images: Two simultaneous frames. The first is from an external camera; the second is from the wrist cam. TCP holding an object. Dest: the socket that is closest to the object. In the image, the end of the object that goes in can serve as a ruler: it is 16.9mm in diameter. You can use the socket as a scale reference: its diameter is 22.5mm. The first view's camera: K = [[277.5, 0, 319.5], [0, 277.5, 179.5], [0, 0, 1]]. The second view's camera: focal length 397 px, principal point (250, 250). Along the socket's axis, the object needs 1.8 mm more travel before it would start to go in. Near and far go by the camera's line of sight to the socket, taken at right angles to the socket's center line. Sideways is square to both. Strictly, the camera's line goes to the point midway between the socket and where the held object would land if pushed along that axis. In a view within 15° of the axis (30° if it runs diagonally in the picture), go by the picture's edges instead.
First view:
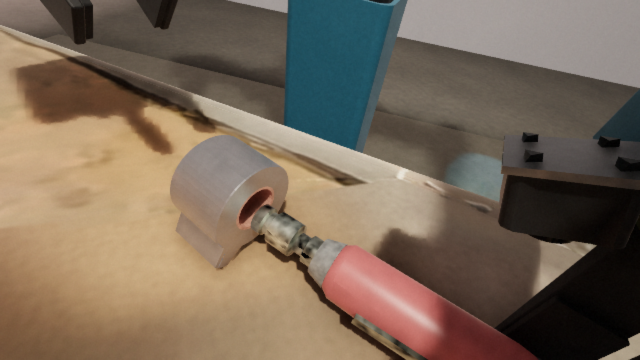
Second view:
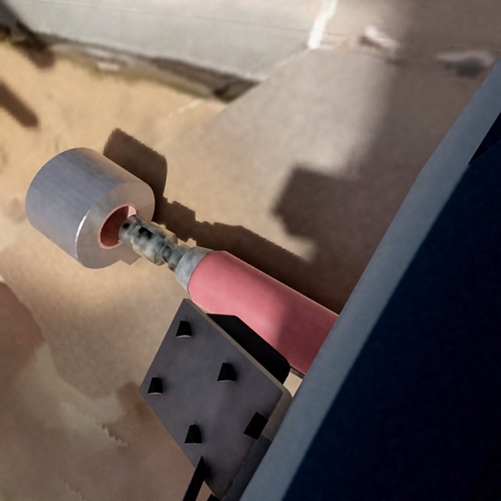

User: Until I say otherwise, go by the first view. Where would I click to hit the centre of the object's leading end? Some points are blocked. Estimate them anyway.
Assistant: (259, 215)
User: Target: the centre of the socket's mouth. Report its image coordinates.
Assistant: (256, 208)
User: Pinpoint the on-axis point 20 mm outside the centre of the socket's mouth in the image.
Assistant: (285, 230)
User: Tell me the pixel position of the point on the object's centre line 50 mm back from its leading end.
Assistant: (342, 271)
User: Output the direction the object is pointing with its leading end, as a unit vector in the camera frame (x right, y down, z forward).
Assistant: [-0.83, -0.46, 0.32]
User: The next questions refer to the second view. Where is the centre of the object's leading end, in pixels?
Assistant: (128, 227)
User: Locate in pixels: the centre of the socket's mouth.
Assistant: (119, 226)
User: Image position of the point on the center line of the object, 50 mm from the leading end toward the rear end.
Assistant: (210, 277)
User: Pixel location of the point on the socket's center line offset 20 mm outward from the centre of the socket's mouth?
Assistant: (149, 248)
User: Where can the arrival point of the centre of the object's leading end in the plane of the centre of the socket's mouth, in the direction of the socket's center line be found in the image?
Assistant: (125, 225)
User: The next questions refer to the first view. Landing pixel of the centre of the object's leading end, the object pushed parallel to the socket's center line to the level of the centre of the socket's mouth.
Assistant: (257, 214)
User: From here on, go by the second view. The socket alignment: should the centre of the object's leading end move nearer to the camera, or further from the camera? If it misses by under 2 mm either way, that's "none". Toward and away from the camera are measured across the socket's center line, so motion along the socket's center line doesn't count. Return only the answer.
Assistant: nearer
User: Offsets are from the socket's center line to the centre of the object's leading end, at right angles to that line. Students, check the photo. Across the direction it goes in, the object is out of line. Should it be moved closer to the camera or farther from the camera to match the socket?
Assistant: Closer
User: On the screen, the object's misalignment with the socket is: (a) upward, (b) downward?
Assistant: (a) upward
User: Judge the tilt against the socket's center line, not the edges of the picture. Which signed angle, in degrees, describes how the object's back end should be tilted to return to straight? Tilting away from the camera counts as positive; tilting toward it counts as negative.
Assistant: +1.9°
